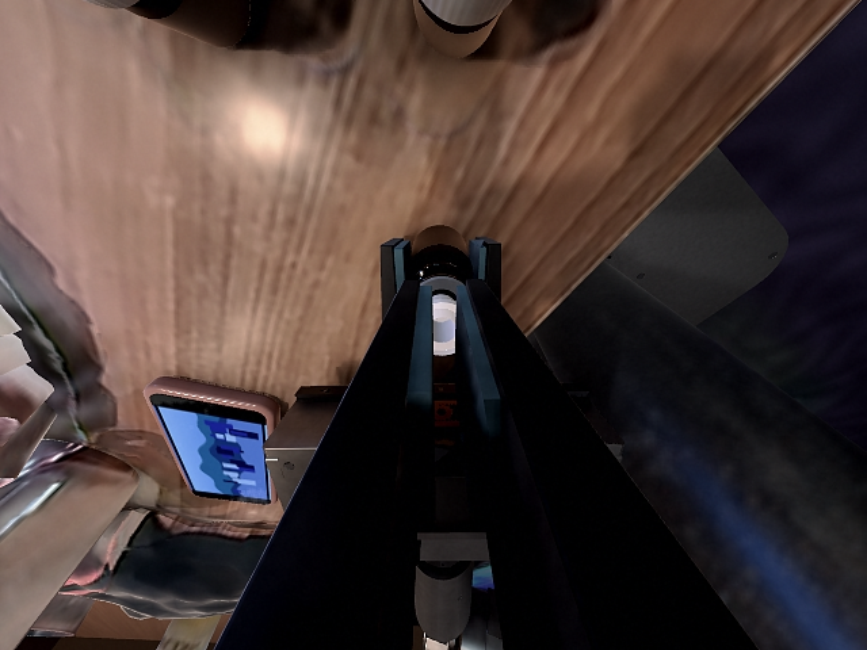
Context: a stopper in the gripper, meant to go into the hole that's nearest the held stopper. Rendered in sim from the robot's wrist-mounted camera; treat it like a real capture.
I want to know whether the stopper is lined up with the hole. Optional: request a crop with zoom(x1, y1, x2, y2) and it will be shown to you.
zoom(380, 270, 520, 410)
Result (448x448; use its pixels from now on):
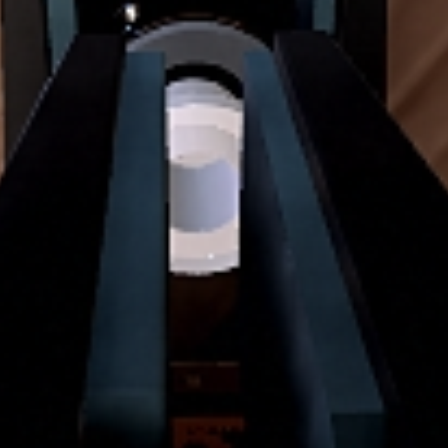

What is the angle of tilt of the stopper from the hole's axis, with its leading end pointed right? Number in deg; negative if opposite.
-1

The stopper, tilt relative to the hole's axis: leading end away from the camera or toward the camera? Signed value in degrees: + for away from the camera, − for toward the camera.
4

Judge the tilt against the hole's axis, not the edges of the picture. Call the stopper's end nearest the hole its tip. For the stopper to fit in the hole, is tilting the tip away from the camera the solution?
No
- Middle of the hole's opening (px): (195, 114)
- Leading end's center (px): (192, 125)
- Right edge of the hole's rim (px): (251, 111)
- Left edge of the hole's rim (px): (139, 116)
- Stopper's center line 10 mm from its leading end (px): (195, 180)
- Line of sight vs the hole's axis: 32°
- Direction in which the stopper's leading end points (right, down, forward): [-0.01, -0.52, 0.85]
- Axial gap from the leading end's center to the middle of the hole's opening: 0.23 cm
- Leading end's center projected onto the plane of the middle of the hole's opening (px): (191, 113)
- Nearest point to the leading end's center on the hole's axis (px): (195, 126)
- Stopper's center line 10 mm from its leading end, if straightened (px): (195, 187)
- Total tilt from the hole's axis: 4°
